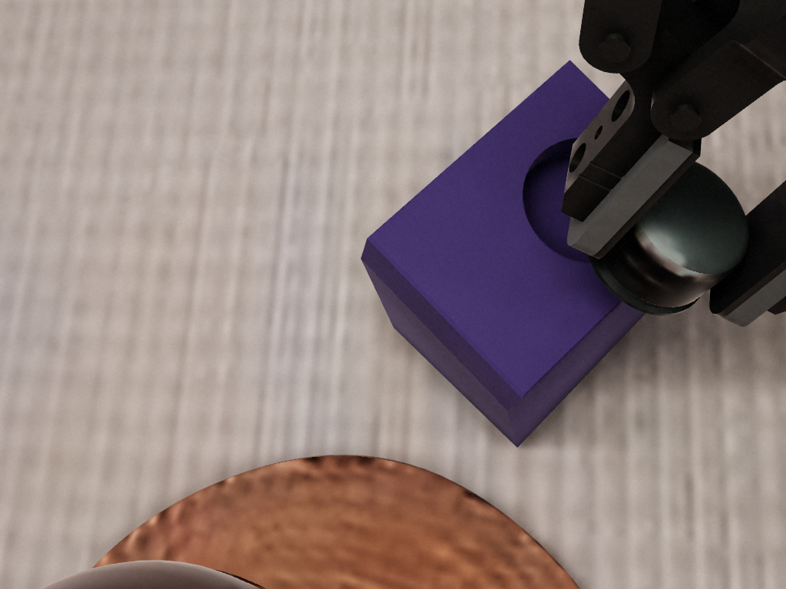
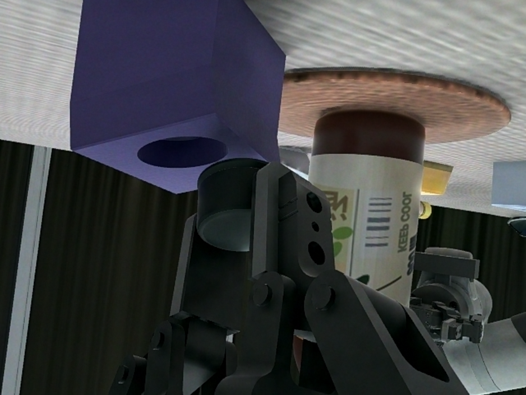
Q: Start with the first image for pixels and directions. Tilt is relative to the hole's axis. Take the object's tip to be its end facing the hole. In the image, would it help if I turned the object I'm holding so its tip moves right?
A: Yes
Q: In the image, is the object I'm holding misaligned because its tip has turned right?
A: No
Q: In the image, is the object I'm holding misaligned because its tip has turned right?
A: No
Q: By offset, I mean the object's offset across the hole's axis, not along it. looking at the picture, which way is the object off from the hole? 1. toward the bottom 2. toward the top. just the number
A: 1
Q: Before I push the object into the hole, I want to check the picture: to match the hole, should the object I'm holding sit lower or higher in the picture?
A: higher
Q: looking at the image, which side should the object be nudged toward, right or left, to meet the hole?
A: left
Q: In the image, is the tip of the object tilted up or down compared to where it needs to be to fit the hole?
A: down
